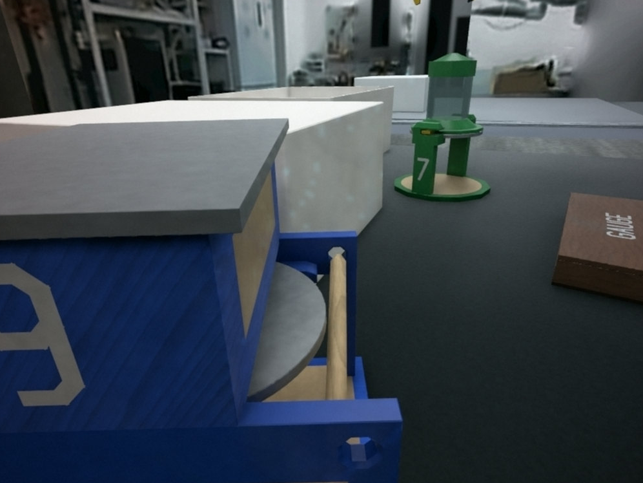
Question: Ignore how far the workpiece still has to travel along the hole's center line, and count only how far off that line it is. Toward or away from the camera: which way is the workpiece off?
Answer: Toward the camera
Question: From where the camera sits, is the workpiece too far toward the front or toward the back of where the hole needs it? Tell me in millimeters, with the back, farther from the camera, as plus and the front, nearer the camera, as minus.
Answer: -1 mm
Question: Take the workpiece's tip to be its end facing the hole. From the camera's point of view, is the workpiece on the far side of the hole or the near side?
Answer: The near side
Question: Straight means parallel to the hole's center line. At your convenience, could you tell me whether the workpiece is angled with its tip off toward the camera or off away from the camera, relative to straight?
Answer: Toward
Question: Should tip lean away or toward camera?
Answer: away
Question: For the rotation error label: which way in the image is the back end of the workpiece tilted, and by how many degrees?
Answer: Left, 5°
